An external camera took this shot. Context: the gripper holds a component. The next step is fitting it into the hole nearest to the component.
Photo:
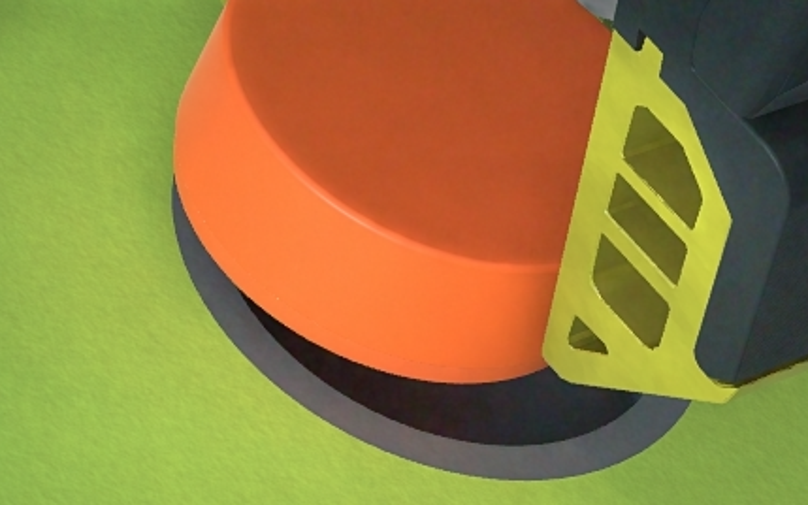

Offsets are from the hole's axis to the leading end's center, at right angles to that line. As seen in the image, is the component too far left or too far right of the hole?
Too far left

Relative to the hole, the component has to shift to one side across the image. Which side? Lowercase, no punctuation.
right
